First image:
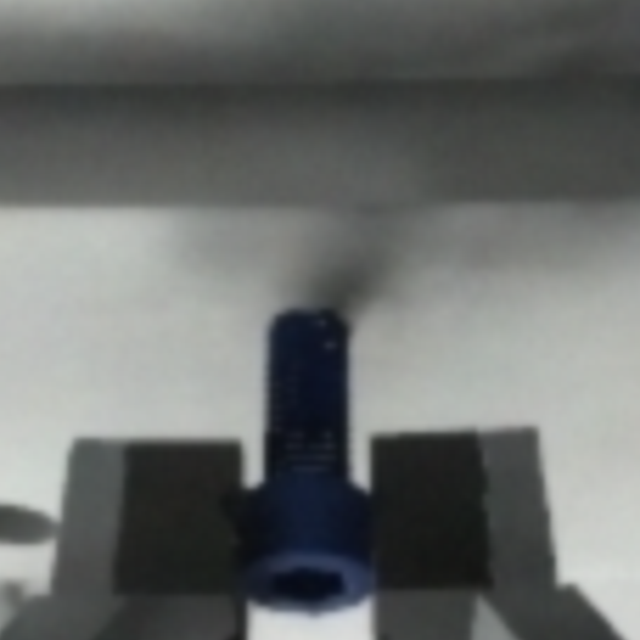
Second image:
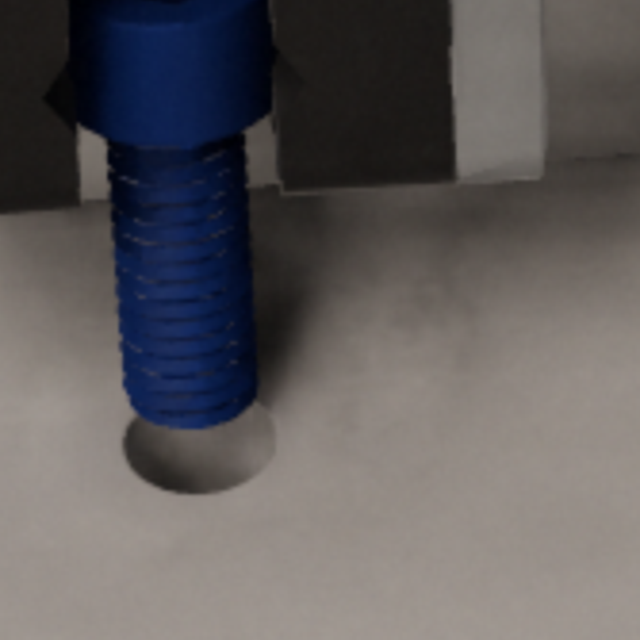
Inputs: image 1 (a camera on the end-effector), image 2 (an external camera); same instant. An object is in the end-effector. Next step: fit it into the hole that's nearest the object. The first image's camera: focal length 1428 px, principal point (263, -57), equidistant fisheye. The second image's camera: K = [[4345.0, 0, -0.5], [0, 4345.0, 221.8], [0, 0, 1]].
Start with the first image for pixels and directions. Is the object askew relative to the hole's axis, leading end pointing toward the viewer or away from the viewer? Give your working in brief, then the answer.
If it were straight, the object would be seen about 62° from end-on
It's seen about 53° from end-on
Its rear end leans 62 - 53 = 9° toward the viewer, so its leading end points away from the viewer
Final answer: away
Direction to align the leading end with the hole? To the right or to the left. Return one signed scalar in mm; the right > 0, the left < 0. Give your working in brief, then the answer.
Leading end at (307, 331), hole at (311, 330)
Gap along the axis ≈ 1.5 mm
Pushed straight in, it lands at (307, 318)
Its miss has a component of 4.2 px to the left
Scale that way ≈ 10.18 px/mm
Offset = 4.2 / 10.18 = 0.4 mm
Final answer: 0.4
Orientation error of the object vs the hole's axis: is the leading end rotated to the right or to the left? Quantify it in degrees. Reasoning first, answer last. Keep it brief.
Leading end at (307, 331)
20 mm back along its center line: (307, 508)
If it were straight, that would be at (303, 523)
The difference has a component of 3.3 px to the right
At about 11.25 px/mm, that's 3.3 / 11.25 = 0.3 mm
Its rear end leans asin(0.3 / 20) = 1° that way, so its leading end points to the left
Final answer: left, 1 degree
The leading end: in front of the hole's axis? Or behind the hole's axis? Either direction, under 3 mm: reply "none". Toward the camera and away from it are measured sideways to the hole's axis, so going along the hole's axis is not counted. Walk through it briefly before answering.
The first image: leading end at (307, 331), hole at (311, 330)
The second image: leading end at (191, 391), hole at (200, 439)
Let g be the gap along the axis, d the offset away from the first image's camera, and s the offset to the right in the first image
s ≈ -0.4 mm
In the first image it looks 0.2 mm out along the axis: 0.88 g + 0.47 d = 0.2
In the second image it looks 2.8 mm out along the axis: 0.73 g - 0.68 d - 0.04 s = 2.8
Solving: g = 1.5 mm, d = -2.4 mm
Final answer: none
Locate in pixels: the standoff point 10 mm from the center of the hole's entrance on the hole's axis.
(310, 421)
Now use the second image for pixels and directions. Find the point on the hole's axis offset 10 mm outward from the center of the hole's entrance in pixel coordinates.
(188, 310)
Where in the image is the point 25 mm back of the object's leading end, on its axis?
(167, 15)
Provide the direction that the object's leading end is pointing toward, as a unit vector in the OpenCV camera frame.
[0.07, 0.85, 0.51]
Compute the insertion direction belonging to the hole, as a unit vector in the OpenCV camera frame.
[0.10, 0.76, 0.64]
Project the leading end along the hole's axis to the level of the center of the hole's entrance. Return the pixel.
(193, 410)
